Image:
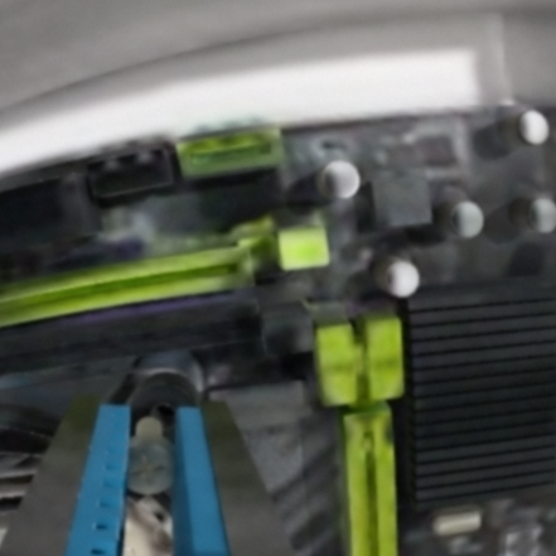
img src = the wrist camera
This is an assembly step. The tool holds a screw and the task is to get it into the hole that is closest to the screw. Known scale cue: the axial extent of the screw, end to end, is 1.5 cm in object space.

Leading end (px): (149, 427)
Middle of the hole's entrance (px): (163, 416)
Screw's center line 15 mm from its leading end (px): (147, 469)
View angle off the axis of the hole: 19.4°
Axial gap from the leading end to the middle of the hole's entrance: 5.8 mm
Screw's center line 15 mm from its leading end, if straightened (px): (134, 464)
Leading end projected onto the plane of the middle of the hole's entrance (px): (153, 416)
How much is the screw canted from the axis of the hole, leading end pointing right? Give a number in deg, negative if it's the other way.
-7.2
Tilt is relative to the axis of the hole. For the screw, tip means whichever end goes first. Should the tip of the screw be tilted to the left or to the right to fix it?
The tip should be tilted to the right.
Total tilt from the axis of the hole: 7.2°
